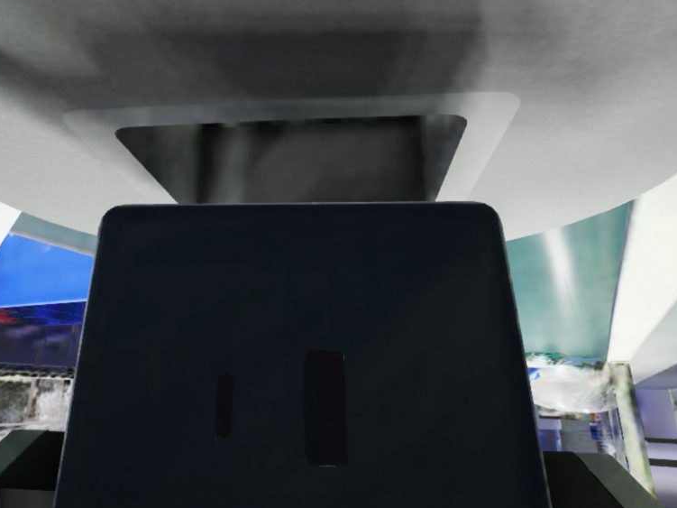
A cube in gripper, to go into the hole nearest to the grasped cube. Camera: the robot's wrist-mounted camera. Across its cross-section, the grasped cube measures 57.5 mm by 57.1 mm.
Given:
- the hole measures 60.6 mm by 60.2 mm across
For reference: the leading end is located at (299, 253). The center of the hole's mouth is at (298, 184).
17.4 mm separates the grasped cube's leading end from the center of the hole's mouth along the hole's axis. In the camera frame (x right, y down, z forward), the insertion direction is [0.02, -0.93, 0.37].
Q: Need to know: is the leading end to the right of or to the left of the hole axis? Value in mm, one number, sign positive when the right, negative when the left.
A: 0.3
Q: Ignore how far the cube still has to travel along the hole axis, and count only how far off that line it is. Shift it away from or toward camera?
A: Away
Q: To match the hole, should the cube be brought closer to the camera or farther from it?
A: Farther
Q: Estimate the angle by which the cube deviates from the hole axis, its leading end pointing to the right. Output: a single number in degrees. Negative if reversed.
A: -1
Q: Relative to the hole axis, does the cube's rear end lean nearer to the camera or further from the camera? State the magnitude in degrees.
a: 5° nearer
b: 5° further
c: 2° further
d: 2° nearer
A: a
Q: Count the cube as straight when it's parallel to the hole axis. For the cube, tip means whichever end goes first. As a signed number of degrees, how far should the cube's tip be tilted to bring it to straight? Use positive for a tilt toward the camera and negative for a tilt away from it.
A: +5°
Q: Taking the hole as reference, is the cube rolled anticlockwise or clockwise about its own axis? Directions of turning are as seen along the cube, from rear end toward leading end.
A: Clockwise
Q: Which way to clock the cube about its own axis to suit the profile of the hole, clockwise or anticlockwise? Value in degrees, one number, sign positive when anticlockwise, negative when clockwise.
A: 4
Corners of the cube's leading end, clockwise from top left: (107, 196), (491, 192), (421, 290), (184, 290)
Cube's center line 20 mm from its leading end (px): (300, 366)
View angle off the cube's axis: 72°
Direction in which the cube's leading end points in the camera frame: [0.01, -0.90, 0.44]
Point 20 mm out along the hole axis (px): (297, 277)
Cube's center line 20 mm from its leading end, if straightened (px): (298, 367)
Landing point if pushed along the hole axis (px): (300, 167)
